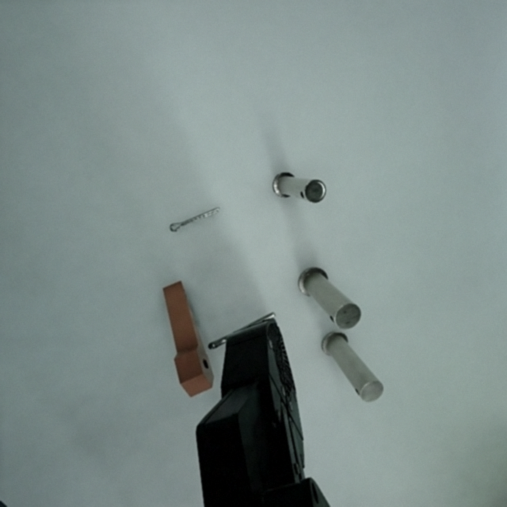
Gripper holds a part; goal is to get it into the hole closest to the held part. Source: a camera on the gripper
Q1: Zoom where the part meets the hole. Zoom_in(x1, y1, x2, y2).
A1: zoom_in(160, 320, 260, 420)
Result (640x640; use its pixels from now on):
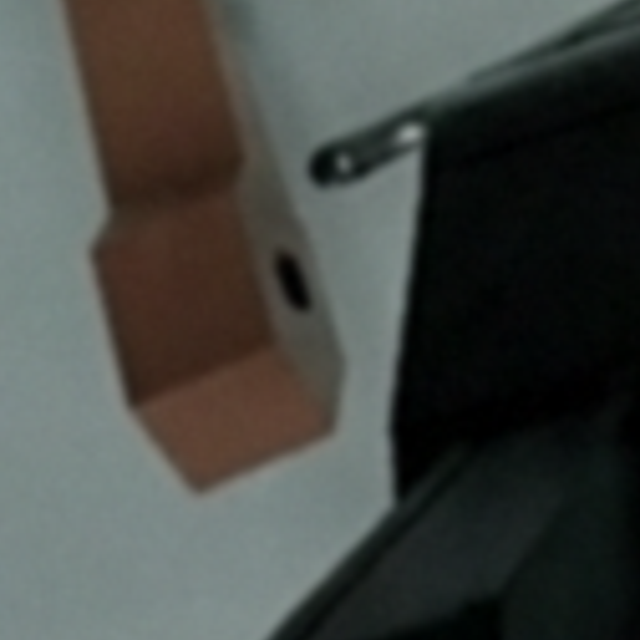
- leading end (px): (311, 177)
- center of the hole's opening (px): (292, 280)
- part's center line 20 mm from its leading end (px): (472, 96)
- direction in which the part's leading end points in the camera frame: [-0.90, 0.44, -0.07]
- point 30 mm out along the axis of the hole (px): (545, 169)
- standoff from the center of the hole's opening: 5 mm
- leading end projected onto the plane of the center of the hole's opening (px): (267, 197)

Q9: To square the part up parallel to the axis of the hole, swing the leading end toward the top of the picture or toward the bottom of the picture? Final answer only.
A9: up

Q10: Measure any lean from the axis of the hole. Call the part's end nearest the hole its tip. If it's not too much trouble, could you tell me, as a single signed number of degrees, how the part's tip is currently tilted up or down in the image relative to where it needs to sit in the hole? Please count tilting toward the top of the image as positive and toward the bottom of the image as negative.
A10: -3°

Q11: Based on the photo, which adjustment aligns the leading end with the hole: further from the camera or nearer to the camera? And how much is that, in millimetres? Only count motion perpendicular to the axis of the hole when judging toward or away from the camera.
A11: Can't tell exactly from this view: probably between 8 mm nearer and 3 mm further. I'd look again from closer, or from another side.
